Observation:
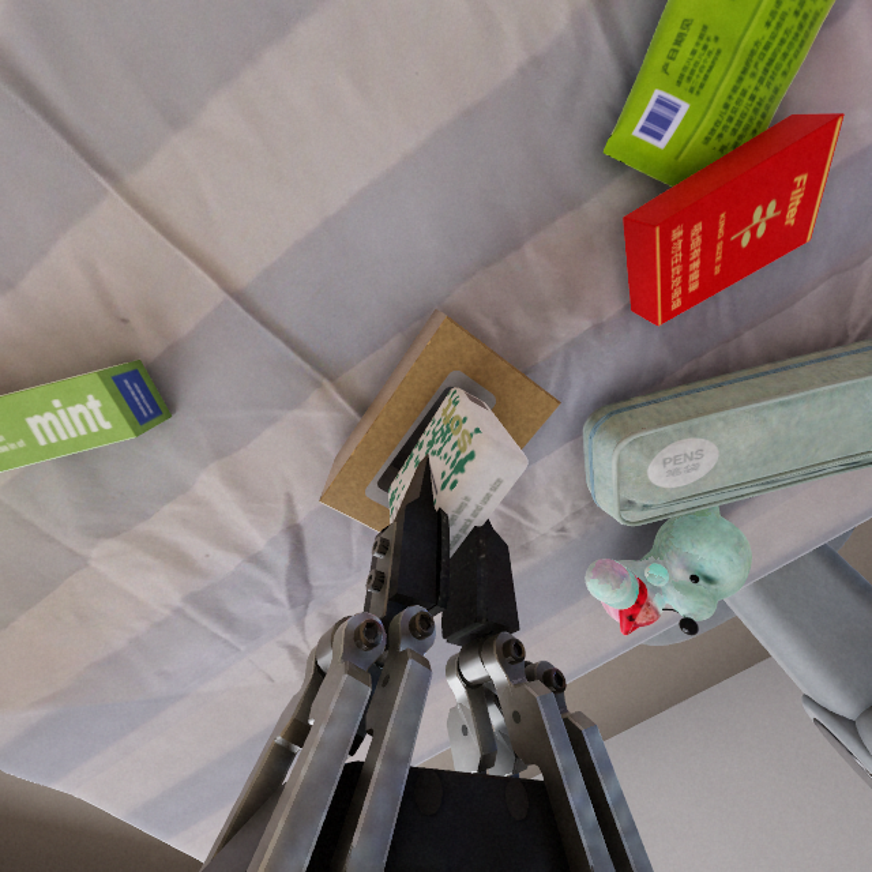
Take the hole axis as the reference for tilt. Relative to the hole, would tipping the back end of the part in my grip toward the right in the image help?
No

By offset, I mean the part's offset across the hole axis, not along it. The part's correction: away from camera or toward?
Away from the camera.

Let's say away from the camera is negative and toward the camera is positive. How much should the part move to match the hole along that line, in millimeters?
-3.3 mm

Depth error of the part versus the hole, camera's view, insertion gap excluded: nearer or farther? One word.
nearer

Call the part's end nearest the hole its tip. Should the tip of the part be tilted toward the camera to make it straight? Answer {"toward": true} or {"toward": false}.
{"toward": false}

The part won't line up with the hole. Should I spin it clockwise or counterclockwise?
Spin it 5° clockwise.

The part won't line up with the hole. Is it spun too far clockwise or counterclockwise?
It's spun 5° too far counterclockwise.

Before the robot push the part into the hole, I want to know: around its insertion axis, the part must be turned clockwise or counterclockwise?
Clockwise

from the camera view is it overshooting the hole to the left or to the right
to the right

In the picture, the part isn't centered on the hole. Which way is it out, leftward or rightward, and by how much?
Rightward, 2.9 mm
